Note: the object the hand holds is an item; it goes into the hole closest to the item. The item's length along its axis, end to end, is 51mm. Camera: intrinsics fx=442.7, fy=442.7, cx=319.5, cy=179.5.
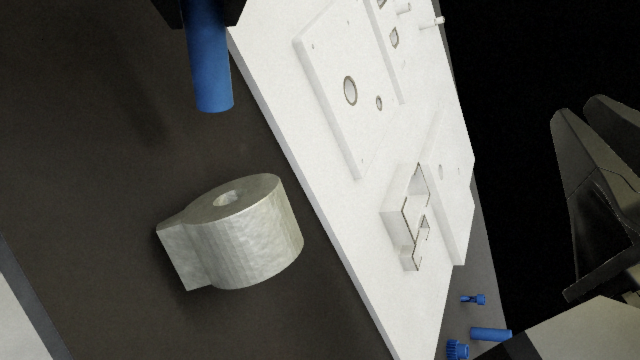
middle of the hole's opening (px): (229, 196)
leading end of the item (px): (215, 107)
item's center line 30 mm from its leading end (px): (205, 30)
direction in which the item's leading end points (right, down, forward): [0.00, 0.85, 0.53]
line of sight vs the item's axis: 68°
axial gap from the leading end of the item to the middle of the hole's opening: 37 mm
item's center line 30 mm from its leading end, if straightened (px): (183, 32)
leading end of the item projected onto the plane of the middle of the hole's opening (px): (249, 189)
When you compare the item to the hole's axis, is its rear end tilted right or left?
right
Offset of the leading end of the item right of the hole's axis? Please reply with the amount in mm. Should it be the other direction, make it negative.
9
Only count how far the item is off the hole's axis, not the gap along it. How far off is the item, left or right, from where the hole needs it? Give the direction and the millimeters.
9 mm right
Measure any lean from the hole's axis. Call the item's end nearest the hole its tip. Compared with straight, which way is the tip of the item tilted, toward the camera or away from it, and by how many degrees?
Away from the camera, 17°
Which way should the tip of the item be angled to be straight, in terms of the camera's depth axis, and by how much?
Toward the camera, 17°
